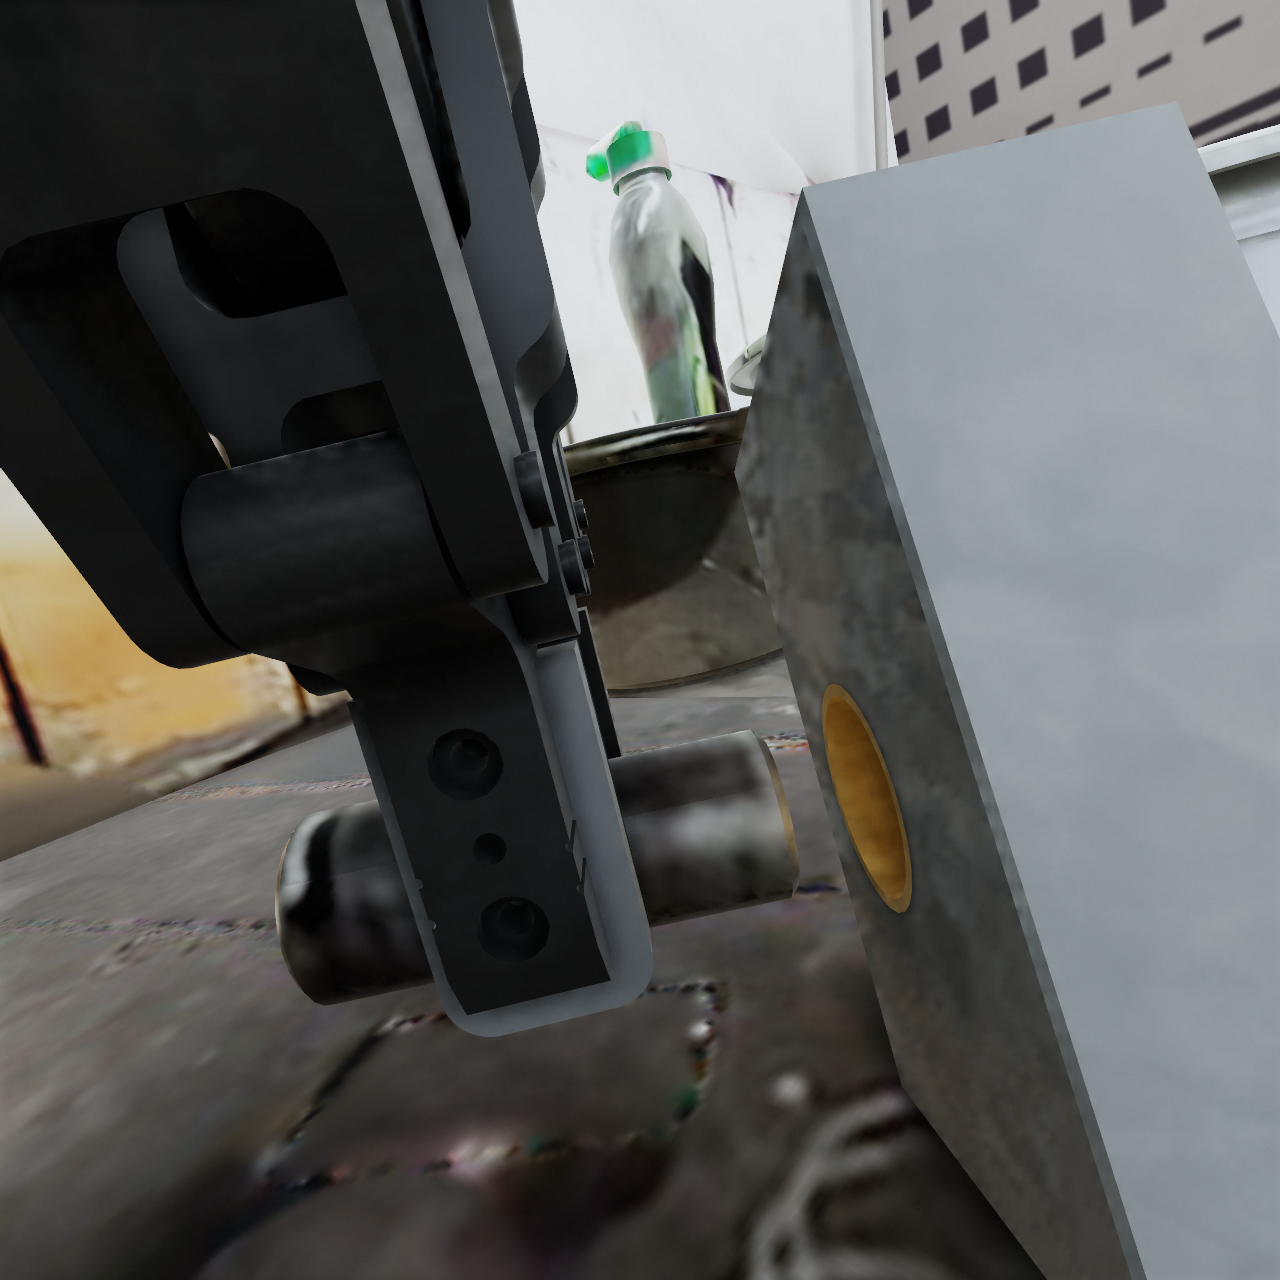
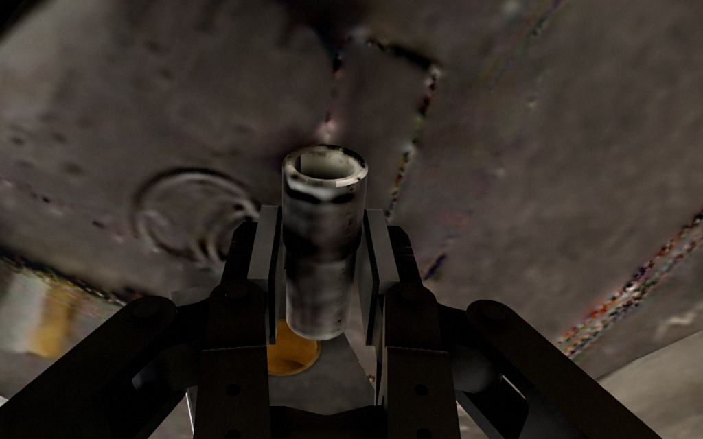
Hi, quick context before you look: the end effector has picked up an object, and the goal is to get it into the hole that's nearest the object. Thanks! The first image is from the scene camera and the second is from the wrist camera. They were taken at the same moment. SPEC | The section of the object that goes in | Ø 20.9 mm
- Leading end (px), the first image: [777, 809]
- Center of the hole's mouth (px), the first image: [861, 794]
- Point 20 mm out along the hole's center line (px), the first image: [683, 836]
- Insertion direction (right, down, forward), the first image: [0.97, -0.23, 0.01]
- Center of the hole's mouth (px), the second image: [283, 345]
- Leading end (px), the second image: [318, 319]
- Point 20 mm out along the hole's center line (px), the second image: [283, 299]
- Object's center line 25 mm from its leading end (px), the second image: [320, 259]
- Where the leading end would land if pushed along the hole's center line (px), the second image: [317, 335]
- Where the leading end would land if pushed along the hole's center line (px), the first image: [837, 795]

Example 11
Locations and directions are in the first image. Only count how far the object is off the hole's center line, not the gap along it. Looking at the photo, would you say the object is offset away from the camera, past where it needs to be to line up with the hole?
Yes

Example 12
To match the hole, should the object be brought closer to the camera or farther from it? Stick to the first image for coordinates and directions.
Closer

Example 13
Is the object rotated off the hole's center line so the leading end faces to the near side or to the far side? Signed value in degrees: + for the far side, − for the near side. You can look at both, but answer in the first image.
0.5

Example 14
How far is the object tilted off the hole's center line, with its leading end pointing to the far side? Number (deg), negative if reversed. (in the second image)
1.5

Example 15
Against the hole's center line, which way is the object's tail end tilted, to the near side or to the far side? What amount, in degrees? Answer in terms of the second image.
1.5 degrees to the near side
